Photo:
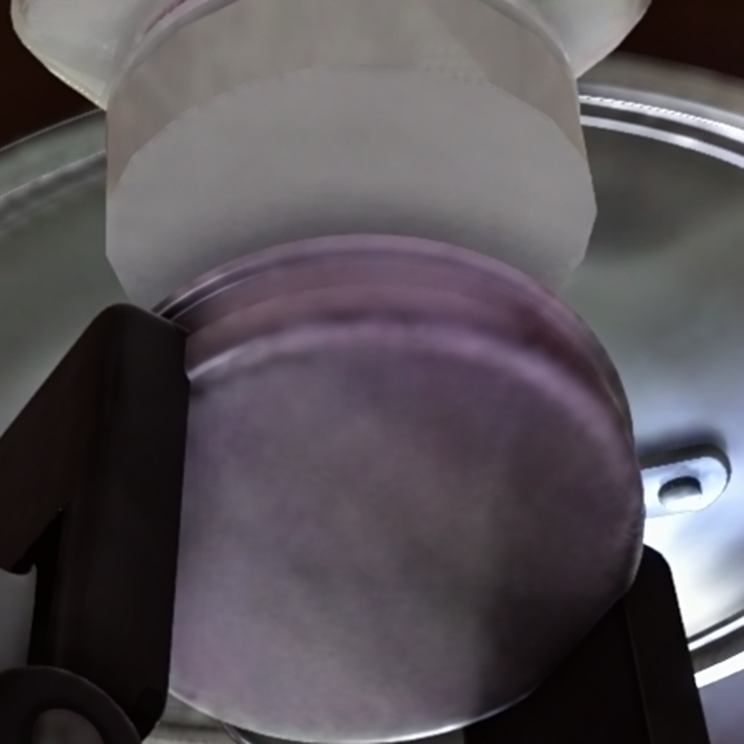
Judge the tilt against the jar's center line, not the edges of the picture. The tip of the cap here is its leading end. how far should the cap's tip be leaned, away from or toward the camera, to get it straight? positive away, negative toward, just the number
-17°

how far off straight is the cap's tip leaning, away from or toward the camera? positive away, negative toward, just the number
+17°

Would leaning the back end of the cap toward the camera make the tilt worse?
Yes

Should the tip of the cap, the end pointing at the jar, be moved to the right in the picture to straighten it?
Yes

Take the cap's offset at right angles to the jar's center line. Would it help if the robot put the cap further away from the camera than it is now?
No

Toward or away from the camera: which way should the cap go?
Toward the camera

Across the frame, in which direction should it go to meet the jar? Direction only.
right

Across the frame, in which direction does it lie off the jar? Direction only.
left
